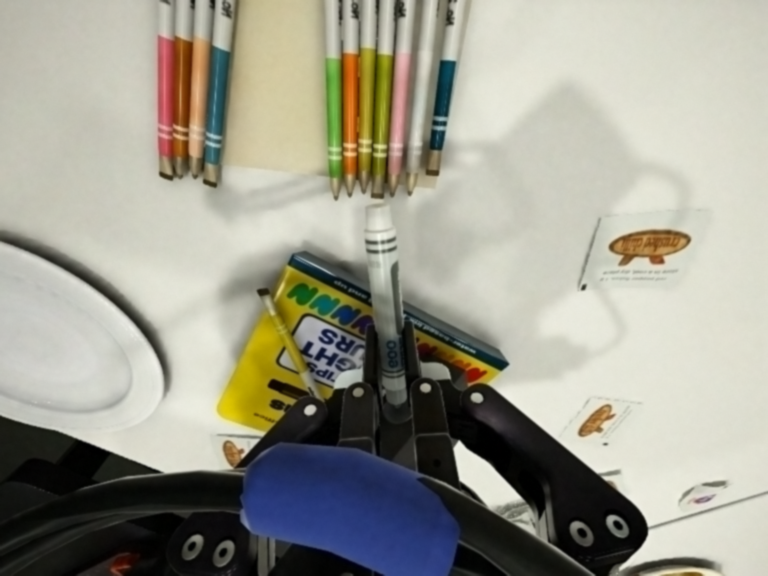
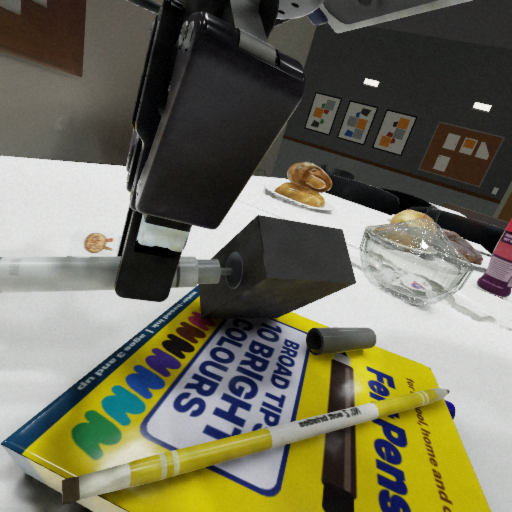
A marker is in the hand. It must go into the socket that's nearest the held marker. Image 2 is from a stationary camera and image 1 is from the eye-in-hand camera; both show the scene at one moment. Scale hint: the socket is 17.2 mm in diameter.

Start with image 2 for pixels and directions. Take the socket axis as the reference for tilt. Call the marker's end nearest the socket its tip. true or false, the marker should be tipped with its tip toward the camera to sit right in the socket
false
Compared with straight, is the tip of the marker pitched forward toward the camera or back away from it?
The tip is pitched forward toward the camera.
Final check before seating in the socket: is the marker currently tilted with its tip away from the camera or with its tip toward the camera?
It is tilted with its tip 9° toward the camera.
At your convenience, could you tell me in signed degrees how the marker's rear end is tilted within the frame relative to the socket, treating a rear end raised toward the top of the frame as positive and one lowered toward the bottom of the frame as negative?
-5°
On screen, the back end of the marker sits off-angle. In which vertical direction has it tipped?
Down
